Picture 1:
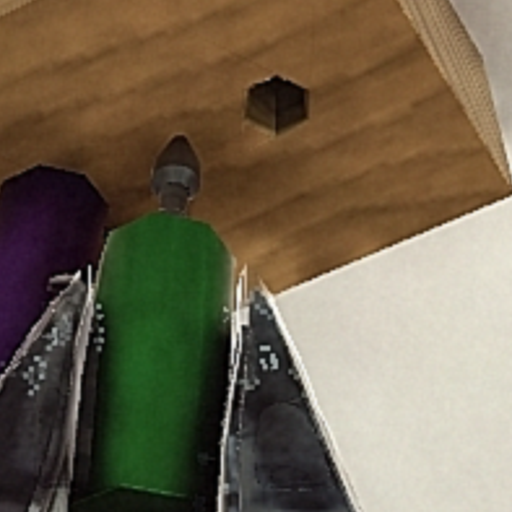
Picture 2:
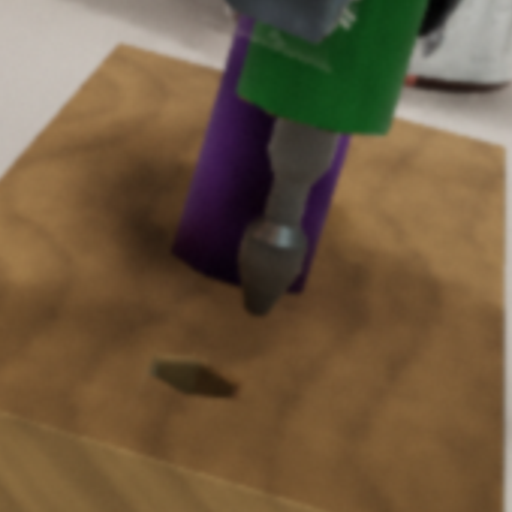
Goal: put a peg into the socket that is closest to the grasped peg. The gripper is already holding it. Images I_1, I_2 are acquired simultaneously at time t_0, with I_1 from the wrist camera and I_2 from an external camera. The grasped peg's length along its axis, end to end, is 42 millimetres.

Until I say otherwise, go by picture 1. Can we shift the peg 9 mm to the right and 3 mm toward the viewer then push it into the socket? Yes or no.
Yes. It's already straight, so go ahead.
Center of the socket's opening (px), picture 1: [276, 106]
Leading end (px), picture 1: [180, 141]
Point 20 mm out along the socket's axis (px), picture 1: [277, 254]
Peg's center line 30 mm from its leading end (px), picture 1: [151, 397]
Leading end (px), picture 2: [254, 313]
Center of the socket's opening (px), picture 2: [195, 376]
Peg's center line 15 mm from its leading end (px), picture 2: [309, 123]
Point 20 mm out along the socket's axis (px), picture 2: [269, 109]
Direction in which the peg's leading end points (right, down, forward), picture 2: [-0.21, 0.93, 0.30]
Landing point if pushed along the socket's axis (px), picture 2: [246, 344]
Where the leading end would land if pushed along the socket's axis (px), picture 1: [181, 124]
